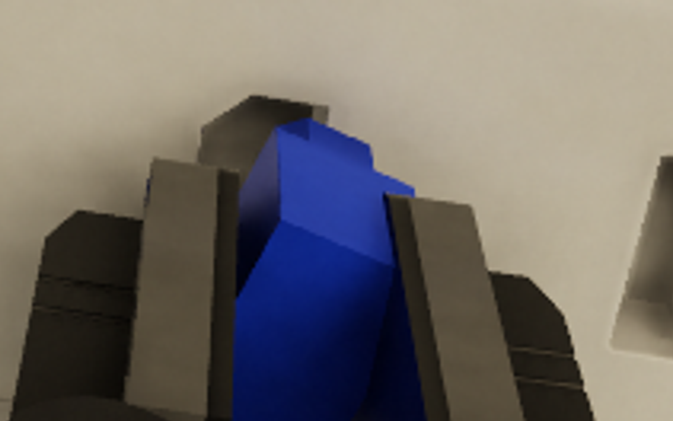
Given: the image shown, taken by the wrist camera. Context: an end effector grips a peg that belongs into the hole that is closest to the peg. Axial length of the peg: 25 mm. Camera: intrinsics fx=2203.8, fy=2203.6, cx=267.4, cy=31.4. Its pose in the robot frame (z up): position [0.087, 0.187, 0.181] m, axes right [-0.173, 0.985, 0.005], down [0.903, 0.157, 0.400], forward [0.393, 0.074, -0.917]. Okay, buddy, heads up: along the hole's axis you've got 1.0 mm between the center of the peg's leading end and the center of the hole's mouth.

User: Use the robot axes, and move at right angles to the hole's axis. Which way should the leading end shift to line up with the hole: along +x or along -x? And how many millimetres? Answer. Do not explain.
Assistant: 0.1 mm +x
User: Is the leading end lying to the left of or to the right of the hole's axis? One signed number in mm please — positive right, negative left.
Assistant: 2.9
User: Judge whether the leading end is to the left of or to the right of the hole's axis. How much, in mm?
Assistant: 2.9 mm right
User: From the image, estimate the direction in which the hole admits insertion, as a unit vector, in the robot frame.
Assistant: [0.00, 0.00, -1.00]
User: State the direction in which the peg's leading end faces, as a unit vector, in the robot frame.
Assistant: [0.01, -0.01, -1.00]
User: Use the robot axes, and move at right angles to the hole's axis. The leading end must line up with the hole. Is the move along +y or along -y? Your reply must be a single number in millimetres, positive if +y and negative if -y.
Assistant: -3.0
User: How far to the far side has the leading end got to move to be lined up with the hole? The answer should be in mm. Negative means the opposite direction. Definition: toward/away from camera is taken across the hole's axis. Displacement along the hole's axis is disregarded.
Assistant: -0.5
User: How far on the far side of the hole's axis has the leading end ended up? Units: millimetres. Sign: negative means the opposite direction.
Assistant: 0.5
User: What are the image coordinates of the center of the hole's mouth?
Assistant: (250, 195)
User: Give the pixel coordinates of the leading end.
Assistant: (284, 206)
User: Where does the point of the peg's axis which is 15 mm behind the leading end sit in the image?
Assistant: (289, 294)
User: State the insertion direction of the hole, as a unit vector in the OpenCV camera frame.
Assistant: [-0.01, -0.40, 0.92]
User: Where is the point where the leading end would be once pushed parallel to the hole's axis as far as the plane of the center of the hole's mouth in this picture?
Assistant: (284, 200)
